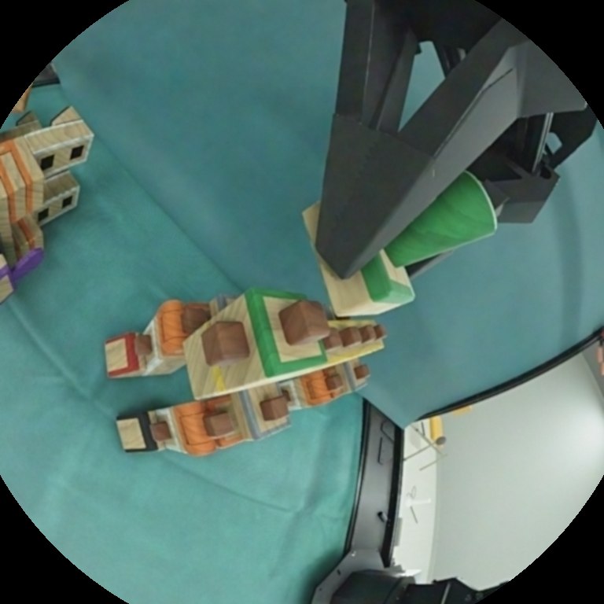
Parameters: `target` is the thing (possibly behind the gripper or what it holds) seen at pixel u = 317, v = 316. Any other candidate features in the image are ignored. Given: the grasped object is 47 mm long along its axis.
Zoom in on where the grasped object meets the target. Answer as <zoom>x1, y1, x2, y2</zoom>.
<zoom>250, 120, 510, 380</zoom>
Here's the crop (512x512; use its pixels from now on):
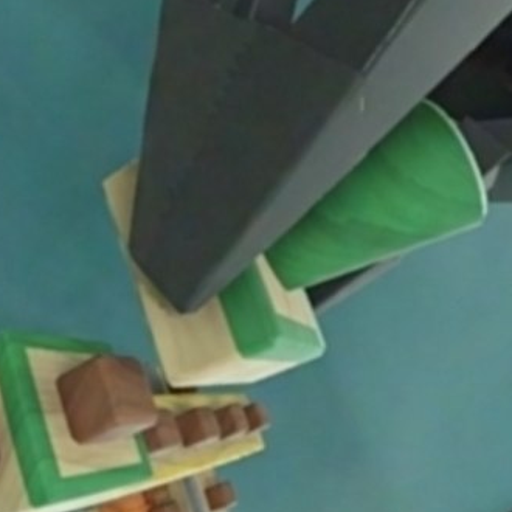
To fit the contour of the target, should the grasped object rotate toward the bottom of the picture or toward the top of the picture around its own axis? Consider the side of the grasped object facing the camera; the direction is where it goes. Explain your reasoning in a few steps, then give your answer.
Across its leading end, its midline runs from x=152, y=210 to x=213, y=386
Matched to the target, that would run from x=154, y=211 to x=212, y=386
So it's rolled about 2° toward the bottom of the picture
Answer: Up
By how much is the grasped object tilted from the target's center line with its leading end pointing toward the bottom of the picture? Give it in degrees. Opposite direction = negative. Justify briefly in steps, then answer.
Leading end at x=182, y=292
30 mm back along its center line: x=354, y=207
If it were straight, that would be at x=348, y=195
The difference has a component of 14.2 px toward the bottom of the picture
At about 7.12 px/mm, that's 14.2 / 7.12 = 2.0 mm
Its tail end leans asin(2.0 / 30) = 4° that way, so its leading end points toward the top of the picture
Answer: -4
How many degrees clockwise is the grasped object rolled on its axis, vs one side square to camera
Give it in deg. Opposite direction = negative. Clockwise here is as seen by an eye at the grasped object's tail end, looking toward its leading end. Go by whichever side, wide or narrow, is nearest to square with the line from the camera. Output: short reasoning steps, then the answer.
Across its leading end, its midline runs from x=152, y=210 to x=213, y=386
Square to the camera, that would run from x=137, y=205 to x=225, y=380
So it's rolled about 20° clockwise
Answer: 20
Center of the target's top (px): x=133, y=386
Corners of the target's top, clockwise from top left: x=99, y=350, x=141, y=355, x=163, y=418, x=123, y=422
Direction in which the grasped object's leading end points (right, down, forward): [-0.75, 0.35, 0.56]
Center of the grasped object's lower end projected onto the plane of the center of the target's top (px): x=107, y=336
